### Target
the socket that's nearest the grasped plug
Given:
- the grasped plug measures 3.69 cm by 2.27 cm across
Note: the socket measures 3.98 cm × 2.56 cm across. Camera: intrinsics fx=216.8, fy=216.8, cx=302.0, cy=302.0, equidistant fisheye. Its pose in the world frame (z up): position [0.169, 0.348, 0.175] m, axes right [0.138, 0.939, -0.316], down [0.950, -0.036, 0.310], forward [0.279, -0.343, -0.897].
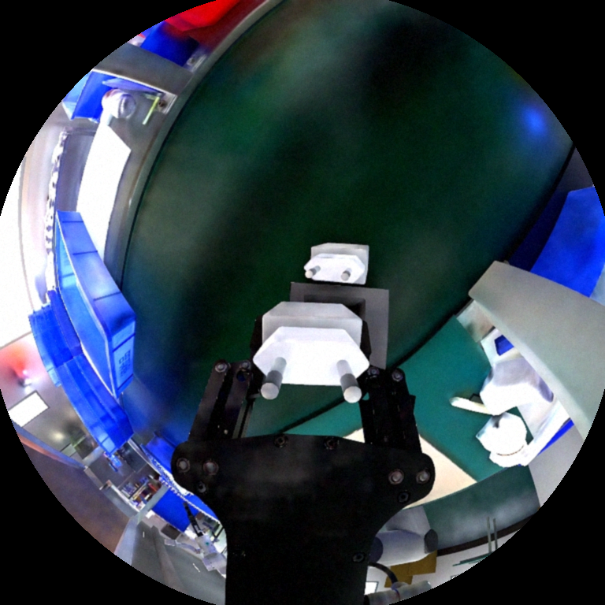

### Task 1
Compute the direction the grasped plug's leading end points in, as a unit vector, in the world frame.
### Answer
[0.19, -0.30, -0.93]

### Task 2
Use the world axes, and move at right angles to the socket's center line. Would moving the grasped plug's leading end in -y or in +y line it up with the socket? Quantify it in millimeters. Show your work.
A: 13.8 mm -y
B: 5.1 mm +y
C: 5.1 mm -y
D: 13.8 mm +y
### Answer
Move right ≈ 14.6 mm, along [0.12, 0.95, -0.29]
Move down in the image ≈ -3.7 mm, along [0.90, 0.02, 0.44]
y: 14.6 × 0.95 + -3.7 × 0.02 = 13.8 mm
=> D

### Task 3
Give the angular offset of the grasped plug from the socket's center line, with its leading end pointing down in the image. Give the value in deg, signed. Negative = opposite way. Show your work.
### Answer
Leading end at (311, 321)
50 mm back along its center line: (311, 347)
If it were straight, that would be at (312, 313)
The difference has a component of 34.0 px down in the image
At about 2.77 px/mm, that's 34.0 / 2.77 = 12.3 mm
Its back end leans asin(12.3 / 50) = 14° that way, so its leading end points up in the image
=> -14

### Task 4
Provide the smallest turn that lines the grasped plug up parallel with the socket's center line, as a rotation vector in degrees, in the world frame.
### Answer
[-2, -14, 4]

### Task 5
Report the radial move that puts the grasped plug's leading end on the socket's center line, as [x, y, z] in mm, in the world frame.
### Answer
[-1.5, 13.8, -5.8]

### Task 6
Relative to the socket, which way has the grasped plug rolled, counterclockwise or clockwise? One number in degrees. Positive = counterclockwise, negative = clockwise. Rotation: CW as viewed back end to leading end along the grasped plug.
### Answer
1

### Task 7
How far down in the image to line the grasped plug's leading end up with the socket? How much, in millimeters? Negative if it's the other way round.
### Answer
-3.7

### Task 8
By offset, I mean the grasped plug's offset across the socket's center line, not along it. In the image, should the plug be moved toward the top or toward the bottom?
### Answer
Top
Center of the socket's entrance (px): (334, 316)
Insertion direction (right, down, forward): [0.03, 0.15, 0.99]
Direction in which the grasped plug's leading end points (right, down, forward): [0.04, -0.10, 0.99]
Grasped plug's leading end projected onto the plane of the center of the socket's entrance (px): (311, 322)
